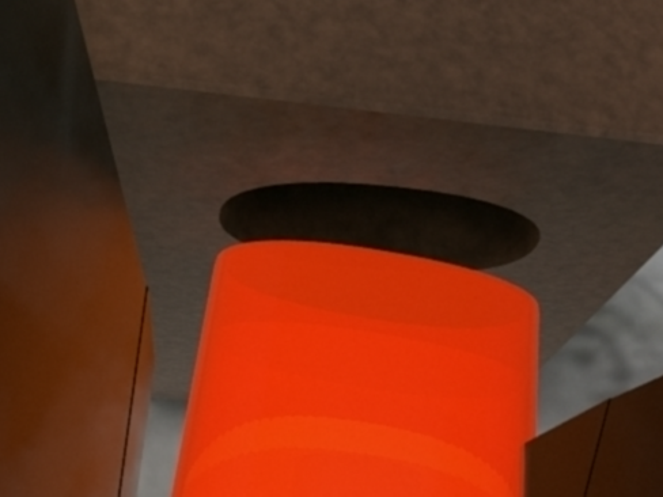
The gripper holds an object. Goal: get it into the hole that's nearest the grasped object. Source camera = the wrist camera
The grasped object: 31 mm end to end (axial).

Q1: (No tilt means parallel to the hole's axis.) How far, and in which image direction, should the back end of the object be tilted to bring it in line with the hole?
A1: 5° to the right

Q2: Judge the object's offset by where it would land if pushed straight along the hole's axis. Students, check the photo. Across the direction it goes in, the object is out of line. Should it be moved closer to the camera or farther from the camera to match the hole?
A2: Farther

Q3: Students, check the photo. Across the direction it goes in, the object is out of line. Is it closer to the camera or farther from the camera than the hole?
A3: Closer

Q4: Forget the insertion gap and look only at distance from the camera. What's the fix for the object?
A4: Move it away from the camera.
